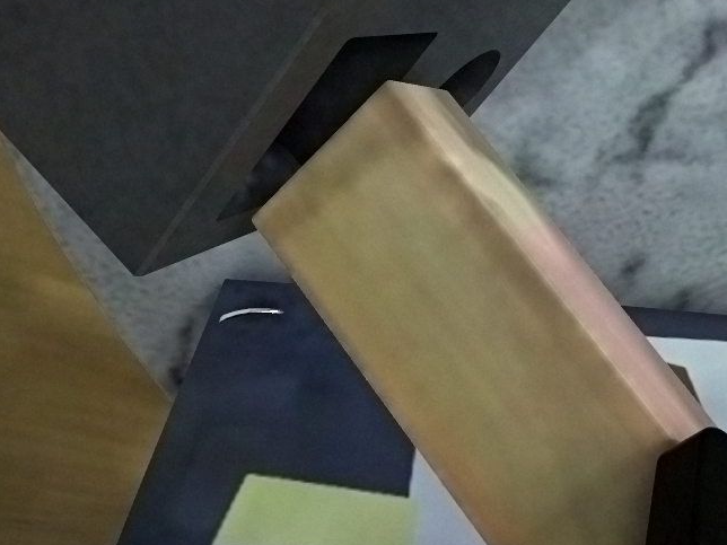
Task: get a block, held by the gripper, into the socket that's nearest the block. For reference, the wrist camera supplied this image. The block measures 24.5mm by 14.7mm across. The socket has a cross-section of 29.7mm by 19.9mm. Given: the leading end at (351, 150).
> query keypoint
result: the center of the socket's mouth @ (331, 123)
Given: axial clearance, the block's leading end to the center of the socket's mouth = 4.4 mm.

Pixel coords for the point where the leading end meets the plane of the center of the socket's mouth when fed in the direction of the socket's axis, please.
(327, 125)
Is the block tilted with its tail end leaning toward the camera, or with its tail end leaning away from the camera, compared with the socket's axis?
toward
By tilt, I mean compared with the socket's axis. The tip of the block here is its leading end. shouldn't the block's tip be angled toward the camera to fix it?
yes
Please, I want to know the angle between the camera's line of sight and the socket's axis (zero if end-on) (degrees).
71
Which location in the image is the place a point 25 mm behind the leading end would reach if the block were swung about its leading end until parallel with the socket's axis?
(493, 299)
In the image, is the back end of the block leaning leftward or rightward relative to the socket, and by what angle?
Leftward, 6°
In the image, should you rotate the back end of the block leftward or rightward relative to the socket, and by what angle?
Rightward, 6°
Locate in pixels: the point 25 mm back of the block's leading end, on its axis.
(476, 313)
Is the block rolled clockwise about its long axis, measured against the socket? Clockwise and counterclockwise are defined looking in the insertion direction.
yes
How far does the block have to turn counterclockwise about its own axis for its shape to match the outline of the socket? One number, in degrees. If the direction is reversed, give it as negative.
8
